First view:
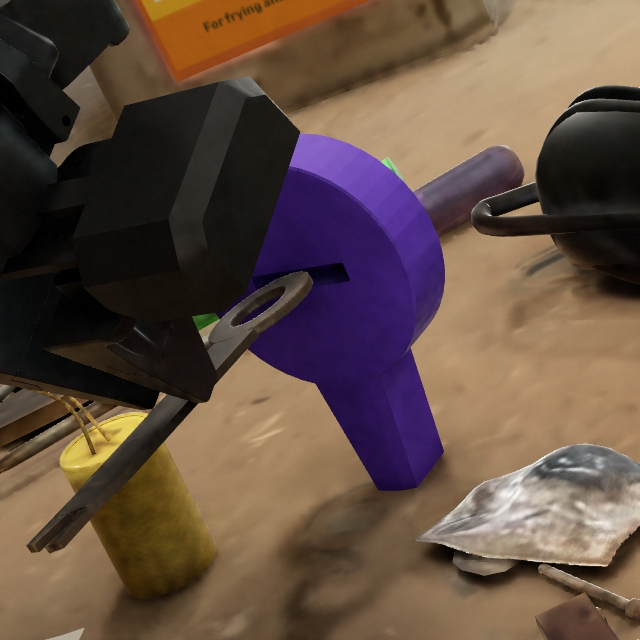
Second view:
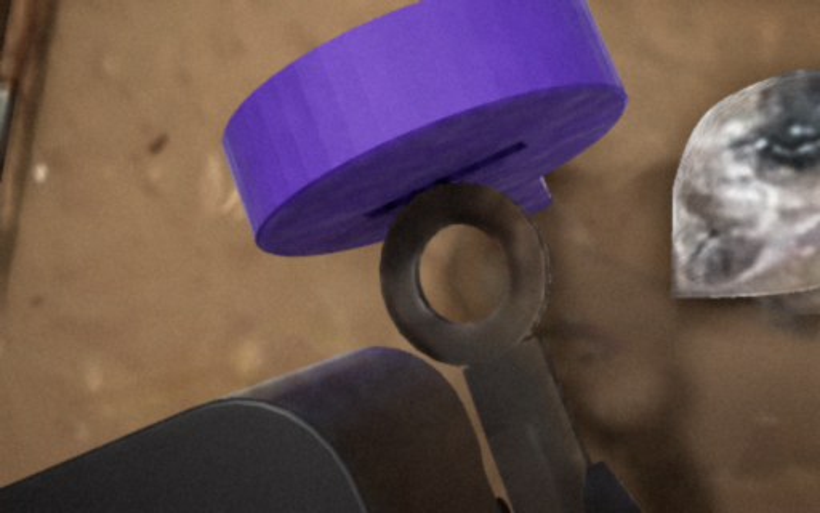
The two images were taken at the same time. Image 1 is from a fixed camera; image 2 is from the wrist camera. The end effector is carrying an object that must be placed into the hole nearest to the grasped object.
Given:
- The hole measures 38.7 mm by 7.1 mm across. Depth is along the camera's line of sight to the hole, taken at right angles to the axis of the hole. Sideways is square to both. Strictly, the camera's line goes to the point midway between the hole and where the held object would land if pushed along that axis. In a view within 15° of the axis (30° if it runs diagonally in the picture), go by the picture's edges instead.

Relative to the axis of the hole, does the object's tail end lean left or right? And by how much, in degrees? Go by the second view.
0°

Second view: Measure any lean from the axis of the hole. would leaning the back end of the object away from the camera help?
no

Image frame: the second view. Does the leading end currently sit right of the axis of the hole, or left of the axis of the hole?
Left

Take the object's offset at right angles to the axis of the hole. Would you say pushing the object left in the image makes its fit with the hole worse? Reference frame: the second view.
Yes

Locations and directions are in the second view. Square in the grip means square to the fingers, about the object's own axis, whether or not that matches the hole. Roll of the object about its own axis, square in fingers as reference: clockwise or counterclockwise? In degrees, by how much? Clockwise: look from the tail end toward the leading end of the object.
Counterclockwise, 10°

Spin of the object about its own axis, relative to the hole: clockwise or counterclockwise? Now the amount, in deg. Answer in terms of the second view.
Counterclockwise, 11°
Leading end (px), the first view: (289, 278)
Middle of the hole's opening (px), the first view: (299, 279)
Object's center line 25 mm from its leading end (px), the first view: (252, 319)
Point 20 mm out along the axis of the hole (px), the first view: (270, 310)
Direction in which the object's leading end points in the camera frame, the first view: [0.47, -0.54, 0.70]
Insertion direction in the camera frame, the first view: [0.47, -0.52, 0.71]
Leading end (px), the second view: (429, 190)
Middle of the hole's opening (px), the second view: (443, 181)
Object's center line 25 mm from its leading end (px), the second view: (470, 297)
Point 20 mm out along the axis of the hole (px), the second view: (477, 266)
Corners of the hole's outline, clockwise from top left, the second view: (360, 215), (521, 141), (528, 146), (372, 218)
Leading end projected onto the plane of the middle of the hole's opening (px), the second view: (428, 187)
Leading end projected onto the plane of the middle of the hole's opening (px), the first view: (290, 277)

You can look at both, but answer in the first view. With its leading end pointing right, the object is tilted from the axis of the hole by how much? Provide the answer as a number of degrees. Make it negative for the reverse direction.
-1
